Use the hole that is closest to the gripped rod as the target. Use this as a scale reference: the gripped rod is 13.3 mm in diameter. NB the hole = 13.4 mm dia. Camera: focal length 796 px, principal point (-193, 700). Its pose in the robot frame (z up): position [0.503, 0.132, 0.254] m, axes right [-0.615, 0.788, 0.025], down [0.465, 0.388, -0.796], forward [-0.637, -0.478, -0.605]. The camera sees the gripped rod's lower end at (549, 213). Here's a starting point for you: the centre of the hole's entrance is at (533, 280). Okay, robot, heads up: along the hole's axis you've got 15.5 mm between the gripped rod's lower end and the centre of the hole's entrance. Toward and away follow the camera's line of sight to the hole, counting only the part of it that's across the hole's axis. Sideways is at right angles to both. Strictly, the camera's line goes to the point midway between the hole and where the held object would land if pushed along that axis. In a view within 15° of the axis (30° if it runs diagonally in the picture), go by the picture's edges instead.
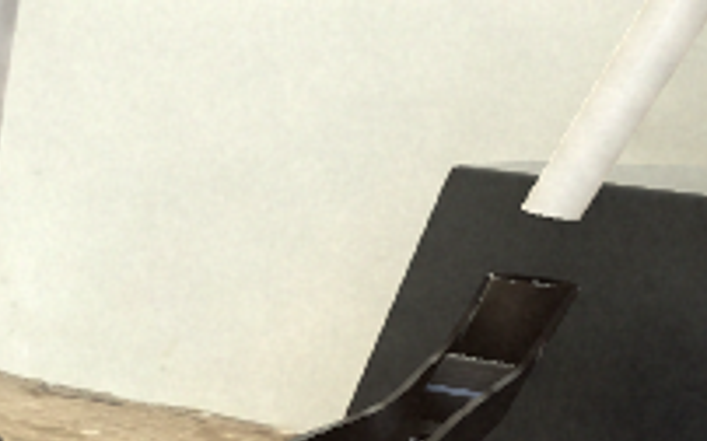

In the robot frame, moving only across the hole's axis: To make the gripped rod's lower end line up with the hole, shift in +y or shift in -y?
+y
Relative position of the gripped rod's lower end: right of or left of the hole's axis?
Left
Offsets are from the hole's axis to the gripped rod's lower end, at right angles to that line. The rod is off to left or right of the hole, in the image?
Left
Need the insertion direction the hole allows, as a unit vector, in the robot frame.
[0.00, 0.00, -1.00]
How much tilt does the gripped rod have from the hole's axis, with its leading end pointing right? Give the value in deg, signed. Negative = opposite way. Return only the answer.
-6
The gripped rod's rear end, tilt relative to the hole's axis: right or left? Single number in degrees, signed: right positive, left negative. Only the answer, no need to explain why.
6
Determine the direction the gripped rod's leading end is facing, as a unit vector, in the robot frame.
[-0.03, -0.11, -0.99]
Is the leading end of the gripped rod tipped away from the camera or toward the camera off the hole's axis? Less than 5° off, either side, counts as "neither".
neither
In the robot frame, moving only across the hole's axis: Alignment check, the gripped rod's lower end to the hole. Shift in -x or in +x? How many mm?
Unclear from this view: probably between 24.0 mm -x and 6.0 mm +x. A closer look or another angle would help.
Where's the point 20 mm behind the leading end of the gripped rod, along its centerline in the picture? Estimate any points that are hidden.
(606, 122)
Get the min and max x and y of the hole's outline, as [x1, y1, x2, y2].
[503, 275, 562, 284]
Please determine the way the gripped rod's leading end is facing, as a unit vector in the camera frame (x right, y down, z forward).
[-0.09, 0.74, 0.67]
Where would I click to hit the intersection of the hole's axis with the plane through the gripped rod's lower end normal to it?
(566, 215)
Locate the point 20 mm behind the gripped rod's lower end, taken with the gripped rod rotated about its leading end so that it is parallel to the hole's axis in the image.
(596, 121)
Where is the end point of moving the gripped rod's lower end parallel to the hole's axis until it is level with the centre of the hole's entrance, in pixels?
(517, 278)
